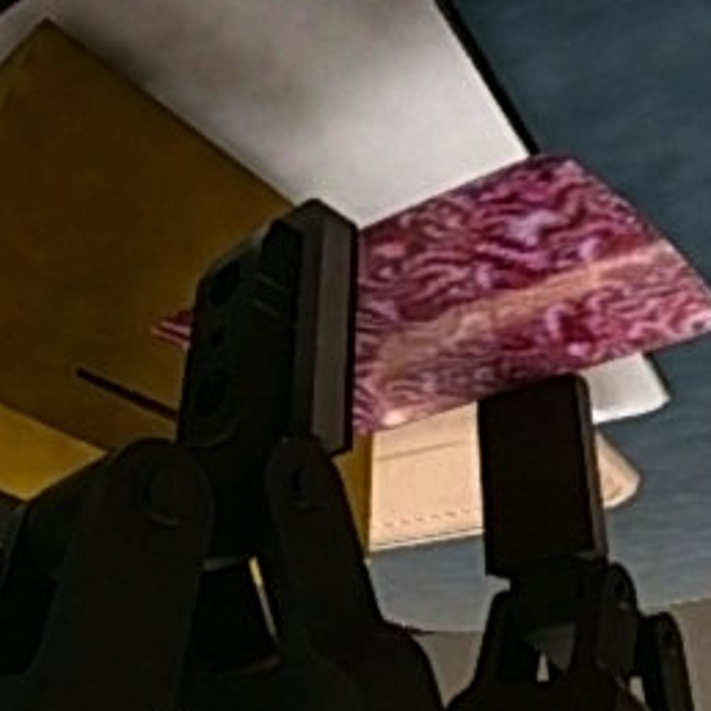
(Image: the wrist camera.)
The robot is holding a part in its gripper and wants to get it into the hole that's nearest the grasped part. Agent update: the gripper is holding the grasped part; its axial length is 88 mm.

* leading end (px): (260, 386)
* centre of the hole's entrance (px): (181, 418)
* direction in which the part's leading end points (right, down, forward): [-0.77, 0.24, 0.59]
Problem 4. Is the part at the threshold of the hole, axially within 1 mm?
no
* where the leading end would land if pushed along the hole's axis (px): (173, 422)
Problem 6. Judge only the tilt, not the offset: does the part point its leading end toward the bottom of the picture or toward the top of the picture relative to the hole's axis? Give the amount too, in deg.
up, 1°
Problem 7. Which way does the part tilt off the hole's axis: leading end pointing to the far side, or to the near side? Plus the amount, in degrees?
far side, 6°
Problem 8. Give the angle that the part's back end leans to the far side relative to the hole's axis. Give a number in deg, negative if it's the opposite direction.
-6
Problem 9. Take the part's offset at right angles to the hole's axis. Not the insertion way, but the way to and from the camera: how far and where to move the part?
3 mm farther from the camera
